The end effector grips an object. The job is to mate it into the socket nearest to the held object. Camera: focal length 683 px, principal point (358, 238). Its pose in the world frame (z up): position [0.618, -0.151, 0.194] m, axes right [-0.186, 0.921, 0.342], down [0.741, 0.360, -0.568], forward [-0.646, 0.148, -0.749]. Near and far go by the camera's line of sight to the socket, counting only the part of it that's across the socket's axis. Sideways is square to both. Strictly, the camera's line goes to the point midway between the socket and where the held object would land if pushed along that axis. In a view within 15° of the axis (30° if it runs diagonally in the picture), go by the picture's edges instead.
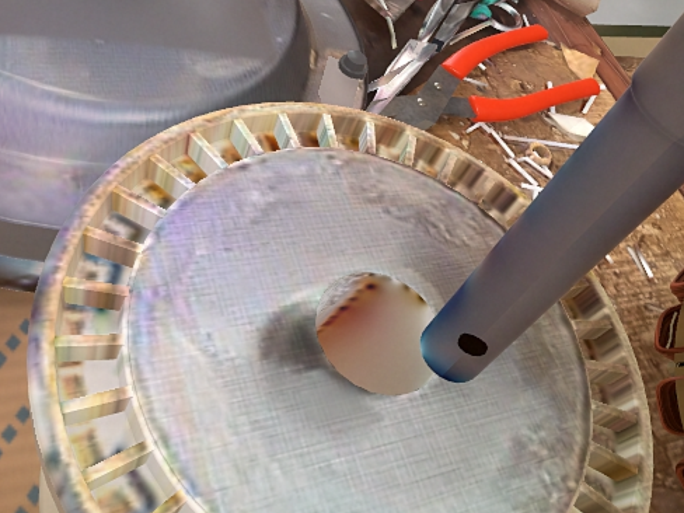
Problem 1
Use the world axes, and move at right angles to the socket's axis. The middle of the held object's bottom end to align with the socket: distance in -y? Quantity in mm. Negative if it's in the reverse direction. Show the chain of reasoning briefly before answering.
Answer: Move right ≈ -13.1 mm, along [0.45, 0.89, 0.00]
Move away from the camera ≈ -7.7 mm, along [-0.89, 0.45, 0.00]
y: -13.1 × 0.89 + -7.7 × 0.45 = -15.1 mm
=> 15.1
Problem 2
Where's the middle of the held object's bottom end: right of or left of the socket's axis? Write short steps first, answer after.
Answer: Bottom at (450, 351), socket at (381, 330)
Gap along the axis ≈ 0.2 mm
Pushed straight in, it lands at (450, 352)
Its miss has a component of 66.1 px right
Scale that way ≈ 5.03 px/mm
Offset = 66.1 / 5.03 = 13.1 mm
=> Right
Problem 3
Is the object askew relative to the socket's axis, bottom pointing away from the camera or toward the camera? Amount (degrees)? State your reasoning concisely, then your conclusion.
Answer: If it were straight, the object would be seen about 39° from end-on
It's seen about 39° from end-on
Its top leans 39 - 39 = 0°
=> 0°
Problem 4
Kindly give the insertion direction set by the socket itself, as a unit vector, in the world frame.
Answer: [0.00, 0.00, -1.00]
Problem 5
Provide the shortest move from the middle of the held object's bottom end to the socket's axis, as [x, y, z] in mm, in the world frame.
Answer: [0.9, -15.2, 0.0]
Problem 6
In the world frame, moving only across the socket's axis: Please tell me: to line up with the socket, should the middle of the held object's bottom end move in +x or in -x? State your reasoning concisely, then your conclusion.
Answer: Move right ≈ -13.1 mm, along [0.45, 0.89, 0.00]
Move away from the camera ≈ -7.7 mm, along [-0.89, 0.45, 0.00]
x: -13.1 × 0.45 + -7.7 × -0.89 = 1.0 mm
=> +x
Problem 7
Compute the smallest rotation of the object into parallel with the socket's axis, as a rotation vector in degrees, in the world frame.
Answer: [-1, 0, 0]
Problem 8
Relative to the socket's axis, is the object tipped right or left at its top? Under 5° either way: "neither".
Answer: neither
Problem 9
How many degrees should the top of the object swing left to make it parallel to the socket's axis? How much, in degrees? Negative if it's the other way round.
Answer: -1
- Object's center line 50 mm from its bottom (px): (596, 199)
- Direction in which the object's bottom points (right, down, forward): [-0.33, 0.58, 0.75]
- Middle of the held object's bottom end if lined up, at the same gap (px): (381, 330)
